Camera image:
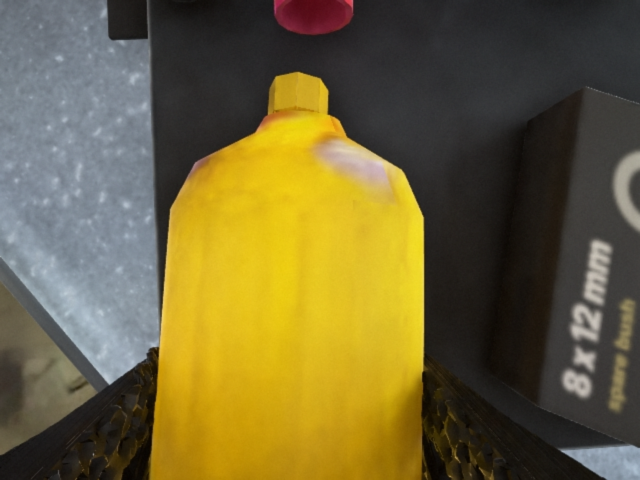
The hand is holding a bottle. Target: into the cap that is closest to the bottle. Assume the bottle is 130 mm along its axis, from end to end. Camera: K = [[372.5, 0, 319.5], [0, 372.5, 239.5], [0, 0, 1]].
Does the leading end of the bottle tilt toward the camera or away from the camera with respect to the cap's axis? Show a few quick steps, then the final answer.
If it were straight, the bottle would be seen about 71° from end-on
It's seen about 59° from end-on
Its tail end leans 71 - 59 = 12° toward the camera, so its leading end points away from the camera
Answer: away
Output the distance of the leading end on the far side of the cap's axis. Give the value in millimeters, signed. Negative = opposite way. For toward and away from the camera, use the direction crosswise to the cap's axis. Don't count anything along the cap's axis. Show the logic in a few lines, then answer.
Leading end at (298, 89), cap at (313, 15)
Gap along the axis ≈ 17.7 mm
Pushed straight in, it lands at (298, 20)
Its miss has a component of 5.5 px away from the camera
Scale that way ≈ 2.14 px/mm
Offset = 5.5 / 2.14 = 2.6 mm
Answer: 2.6
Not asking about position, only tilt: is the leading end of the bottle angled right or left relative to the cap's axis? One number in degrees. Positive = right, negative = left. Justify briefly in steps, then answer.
Leading end at (298, 89)
50 mm back along its center line: (289, 280)
If it were straight, that would be at (300, 278)
The difference has a component of 9.7 px left
At about 3.93 px/mm, that's 9.7 / 3.93 = 2.5 mm
Its tail end leans asin(2.5 / 50) = 3° that way, so its leading end points right
Answer: 3
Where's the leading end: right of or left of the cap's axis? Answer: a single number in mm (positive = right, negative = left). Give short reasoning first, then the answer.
Leading end at (298, 89), cap at (313, 15)
Gap along the axis ≈ 17.7 mm
Pushed straight in, it lands at (298, 20)
Its miss has a component of 15.5 px left
Scale that way ≈ 3.89 px/mm
Offset = 15.5 / 3.89 = 4.0 mm
Answer: -4.0
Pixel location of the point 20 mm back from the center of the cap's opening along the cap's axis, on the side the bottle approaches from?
(314, 95)
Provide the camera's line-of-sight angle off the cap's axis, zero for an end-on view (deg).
62°
